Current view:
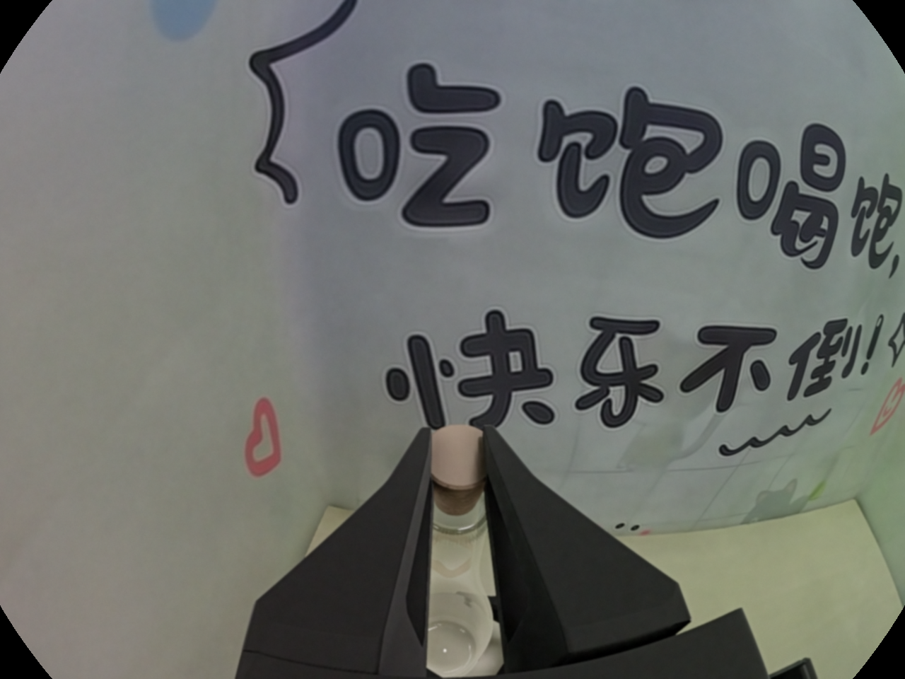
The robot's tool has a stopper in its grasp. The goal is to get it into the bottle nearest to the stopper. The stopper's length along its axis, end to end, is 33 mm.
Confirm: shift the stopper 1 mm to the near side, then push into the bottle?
Not yet. Swing the stopper's rear end 12° to the far side, pivoting on its bottom. Then make that move, and push it straight in.

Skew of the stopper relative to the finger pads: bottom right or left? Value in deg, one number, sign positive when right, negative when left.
-2
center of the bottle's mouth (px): (454, 502)
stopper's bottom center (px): (455, 496)
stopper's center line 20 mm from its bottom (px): (457, 473)
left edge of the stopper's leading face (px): (433, 494)
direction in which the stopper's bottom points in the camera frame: [-0.03, 0.73, 0.68]
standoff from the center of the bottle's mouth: 3 mm
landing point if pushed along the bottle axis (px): (455, 500)
